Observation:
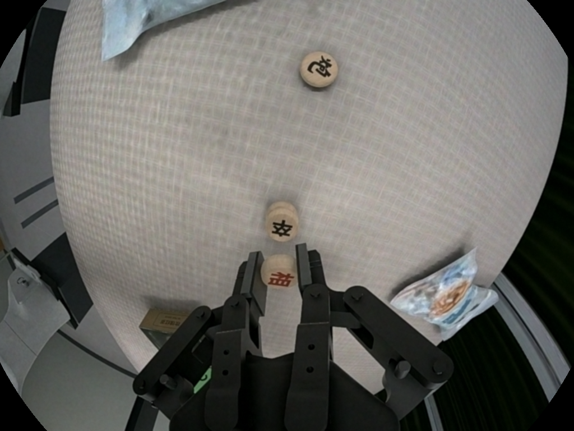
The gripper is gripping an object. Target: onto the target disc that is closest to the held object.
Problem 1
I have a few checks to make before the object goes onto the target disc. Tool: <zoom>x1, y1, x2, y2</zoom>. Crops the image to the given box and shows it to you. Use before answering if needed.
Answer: <zoom>220, 210, 320, 310</zoom>
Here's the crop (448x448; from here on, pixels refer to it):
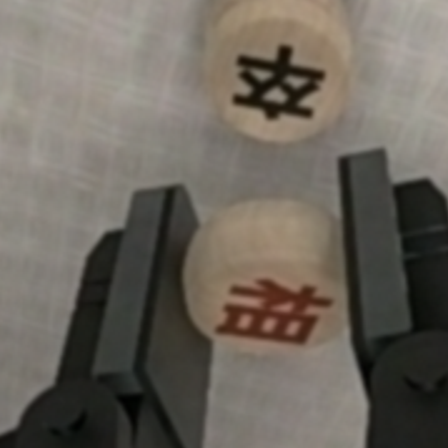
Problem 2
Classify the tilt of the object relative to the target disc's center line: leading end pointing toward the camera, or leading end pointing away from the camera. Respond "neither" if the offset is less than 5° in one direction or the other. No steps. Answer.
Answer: Toward
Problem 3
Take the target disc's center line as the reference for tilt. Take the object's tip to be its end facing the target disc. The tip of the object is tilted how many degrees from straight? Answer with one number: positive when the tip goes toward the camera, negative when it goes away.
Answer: +11°
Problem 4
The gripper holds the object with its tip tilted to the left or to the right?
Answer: The tip is tilted to the left.
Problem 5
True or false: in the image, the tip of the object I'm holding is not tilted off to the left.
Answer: False
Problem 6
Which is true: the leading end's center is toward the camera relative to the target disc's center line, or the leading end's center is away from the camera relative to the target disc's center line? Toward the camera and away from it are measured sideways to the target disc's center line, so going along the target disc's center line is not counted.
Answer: Away
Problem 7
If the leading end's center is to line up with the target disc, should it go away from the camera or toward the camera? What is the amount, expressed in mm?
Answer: Toward, 11 mm
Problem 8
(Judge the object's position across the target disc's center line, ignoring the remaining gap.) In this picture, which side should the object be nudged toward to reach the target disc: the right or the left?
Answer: It should be nudged toward the left.
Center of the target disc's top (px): (277,83)
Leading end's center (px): (272,248)
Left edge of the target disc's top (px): (204,76)
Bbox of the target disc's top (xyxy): [204, 17, 351, 144]
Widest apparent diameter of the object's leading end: 167 px
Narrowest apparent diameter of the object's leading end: 105 px
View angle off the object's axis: 51°
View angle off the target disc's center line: 30°
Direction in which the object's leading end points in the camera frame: [-0.04, -0.62, 0.79]
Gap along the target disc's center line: 28 mm
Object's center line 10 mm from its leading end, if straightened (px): (268,297)
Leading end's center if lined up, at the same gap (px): (268,187)
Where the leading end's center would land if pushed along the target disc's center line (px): (281,140)
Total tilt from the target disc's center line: 12°
